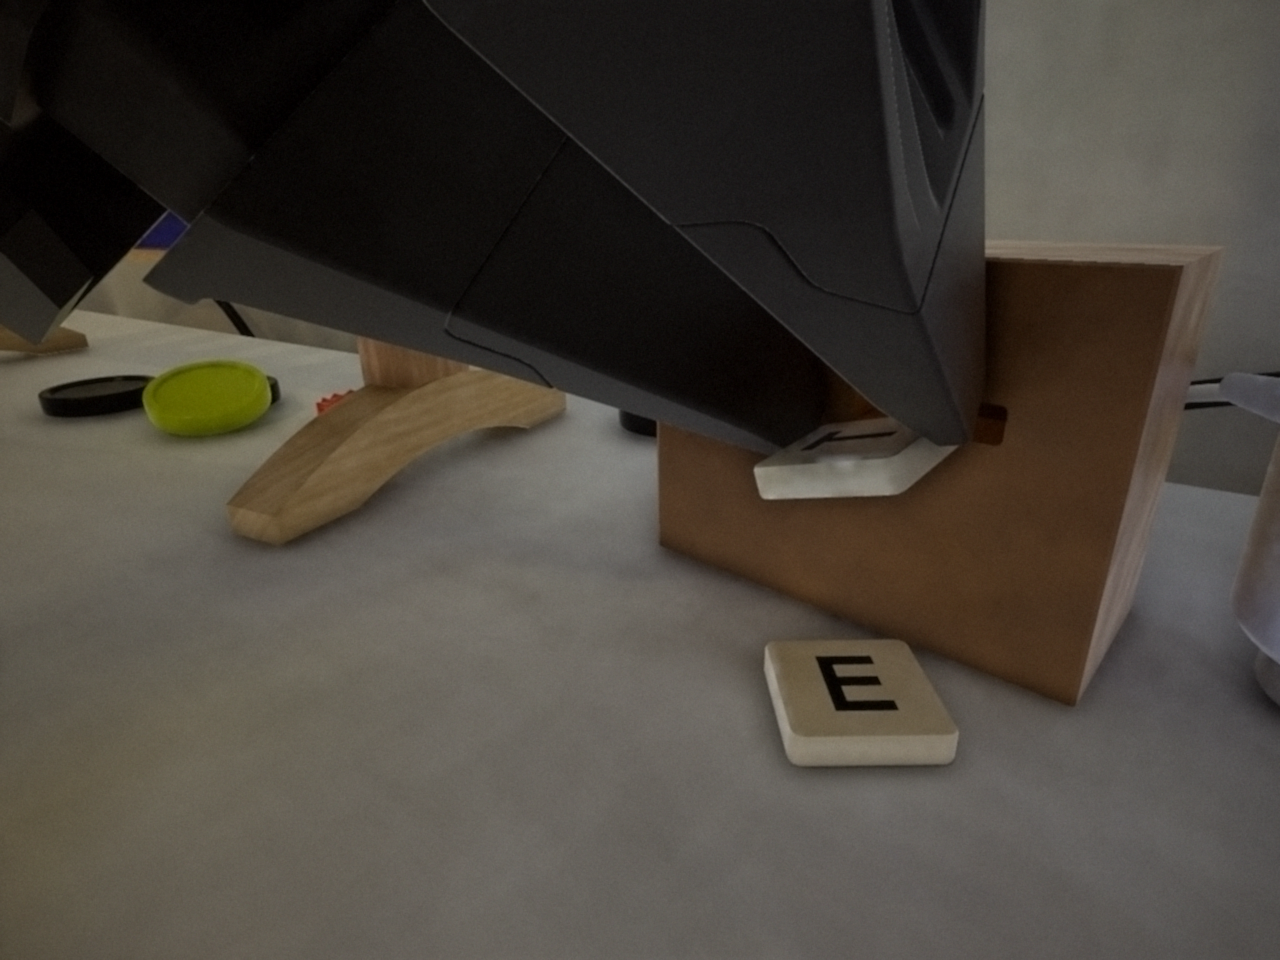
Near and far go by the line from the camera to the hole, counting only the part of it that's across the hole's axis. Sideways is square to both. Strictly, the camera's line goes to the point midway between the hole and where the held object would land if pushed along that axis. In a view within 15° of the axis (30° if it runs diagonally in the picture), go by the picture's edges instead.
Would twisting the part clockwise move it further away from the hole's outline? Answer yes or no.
No
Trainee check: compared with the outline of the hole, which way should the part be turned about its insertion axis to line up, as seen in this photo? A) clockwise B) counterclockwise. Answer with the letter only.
A
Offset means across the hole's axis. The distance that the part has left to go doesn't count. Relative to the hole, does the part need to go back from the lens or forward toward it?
Forward toward the lens, 5.0 mm.
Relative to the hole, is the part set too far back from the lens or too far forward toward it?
Too far back from the lens, 5.0 mm.
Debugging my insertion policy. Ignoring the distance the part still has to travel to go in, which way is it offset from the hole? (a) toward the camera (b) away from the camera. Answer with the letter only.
b
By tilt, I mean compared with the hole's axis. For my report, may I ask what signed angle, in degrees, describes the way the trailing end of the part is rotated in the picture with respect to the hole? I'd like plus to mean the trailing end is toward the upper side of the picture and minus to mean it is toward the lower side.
-3°
